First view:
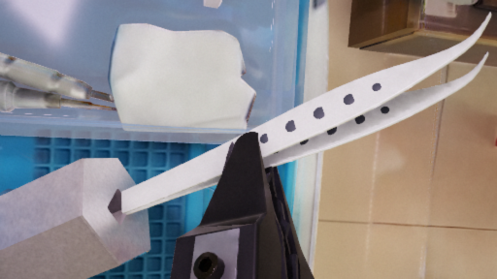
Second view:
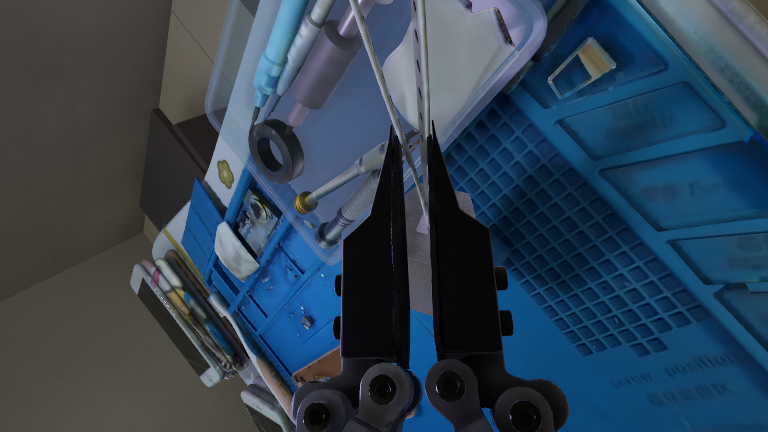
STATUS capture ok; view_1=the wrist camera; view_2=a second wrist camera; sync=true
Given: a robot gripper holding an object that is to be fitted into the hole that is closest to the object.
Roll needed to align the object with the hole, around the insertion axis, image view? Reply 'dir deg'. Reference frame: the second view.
cw 33
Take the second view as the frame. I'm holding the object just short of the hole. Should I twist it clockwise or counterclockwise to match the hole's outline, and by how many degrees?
Clockwise, 33 degrees.
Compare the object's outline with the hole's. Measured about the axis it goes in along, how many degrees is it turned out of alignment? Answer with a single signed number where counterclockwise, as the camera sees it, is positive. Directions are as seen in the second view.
+33 degrees
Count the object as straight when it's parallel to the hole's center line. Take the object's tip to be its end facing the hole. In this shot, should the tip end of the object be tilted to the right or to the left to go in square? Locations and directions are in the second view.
It should be tilted to the left.
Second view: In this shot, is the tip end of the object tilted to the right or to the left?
It's tilted to the right.
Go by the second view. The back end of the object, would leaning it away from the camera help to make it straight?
Yes
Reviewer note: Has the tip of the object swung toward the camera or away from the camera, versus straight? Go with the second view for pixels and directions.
The tip has swung 4° away from the camera.
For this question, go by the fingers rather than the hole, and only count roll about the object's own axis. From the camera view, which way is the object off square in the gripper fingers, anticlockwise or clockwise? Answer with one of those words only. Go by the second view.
anticlockwise
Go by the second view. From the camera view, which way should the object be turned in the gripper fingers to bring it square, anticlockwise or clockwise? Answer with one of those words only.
clockwise
